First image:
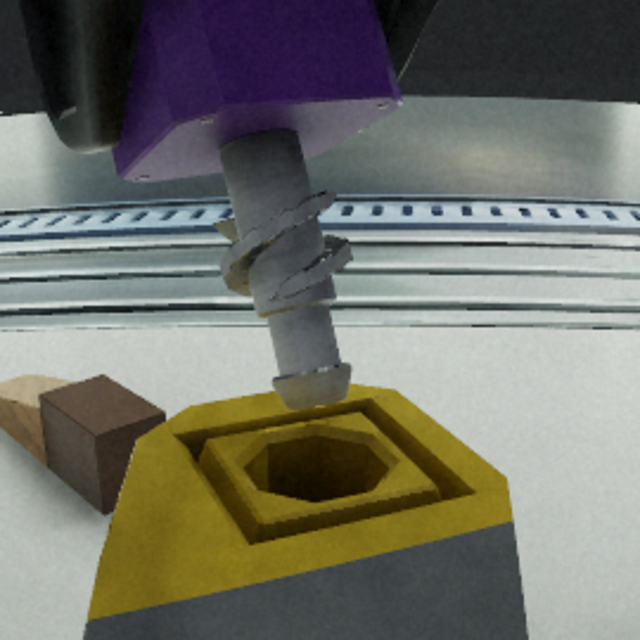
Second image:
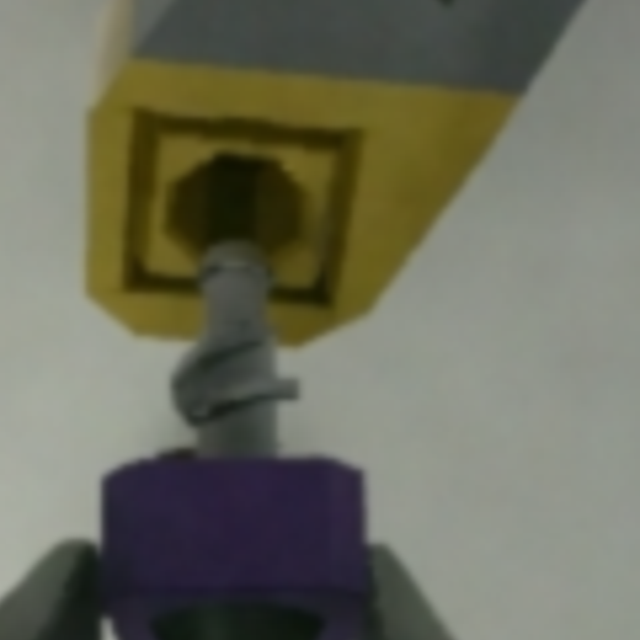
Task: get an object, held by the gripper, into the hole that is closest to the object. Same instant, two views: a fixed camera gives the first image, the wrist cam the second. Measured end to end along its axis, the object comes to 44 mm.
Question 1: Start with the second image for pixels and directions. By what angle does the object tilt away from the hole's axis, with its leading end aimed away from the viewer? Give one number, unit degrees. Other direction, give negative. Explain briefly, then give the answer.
If it were straight, the object would be seen about 38° from end-on
It's seen about 63° from end-on
Its rear end leans 63 - 38 = 25° away from the viewer, so its leading end points toward the viewer
Final answer: -25
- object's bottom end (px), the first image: (318, 405)
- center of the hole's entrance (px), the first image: (316, 459)
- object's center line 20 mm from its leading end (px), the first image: (266, 176)
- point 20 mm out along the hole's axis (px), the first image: (313, 234)
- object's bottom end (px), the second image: (235, 252)
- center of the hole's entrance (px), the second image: (238, 215)
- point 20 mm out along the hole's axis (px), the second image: (239, 363)
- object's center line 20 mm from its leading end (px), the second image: (236, 464)
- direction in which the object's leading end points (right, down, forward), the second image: [-0.02, -0.94, 0.34]
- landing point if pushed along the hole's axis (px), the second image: (235, 217)
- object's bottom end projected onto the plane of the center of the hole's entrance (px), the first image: (318, 457)
